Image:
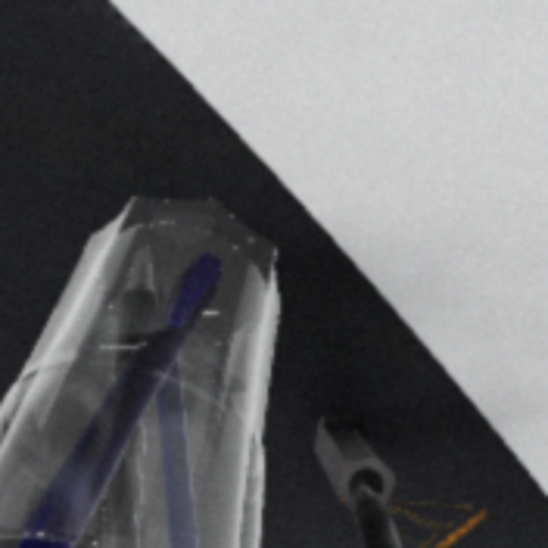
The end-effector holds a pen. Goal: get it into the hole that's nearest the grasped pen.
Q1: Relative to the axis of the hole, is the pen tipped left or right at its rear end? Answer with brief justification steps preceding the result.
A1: Leading end at (361, 486)
50 mm back along its center line: (379, 539)
If it were straight, that would be at (393, 538)
The difference has a component of 14.2 px left
At about 4.12 px/mm, that's 14.2 / 4.12 = 3.4 mm
Its rear end leans asin(3.4 / 50) = 4° that way, so its leading end points right
Answer: Left

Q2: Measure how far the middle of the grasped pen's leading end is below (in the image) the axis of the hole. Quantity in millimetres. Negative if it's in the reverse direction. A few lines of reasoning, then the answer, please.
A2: Leading end at (361, 486), hole at (366, 485)
Gap along the axis ≈ 4.8 mm
Pushed straight in, it lands at (359, 482)
Its miss has a component of 2.9 px toward the top of the picture
Scale that way ≈ 3.33 px/mm
Offset = 2.9 / 3.33 = 0.9 mm
Answer: -0.9

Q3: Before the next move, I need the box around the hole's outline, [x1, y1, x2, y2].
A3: [348, 468, 383, 502]

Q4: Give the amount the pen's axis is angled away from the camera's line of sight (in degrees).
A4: 15

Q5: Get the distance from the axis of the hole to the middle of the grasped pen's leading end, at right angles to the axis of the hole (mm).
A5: 2.3
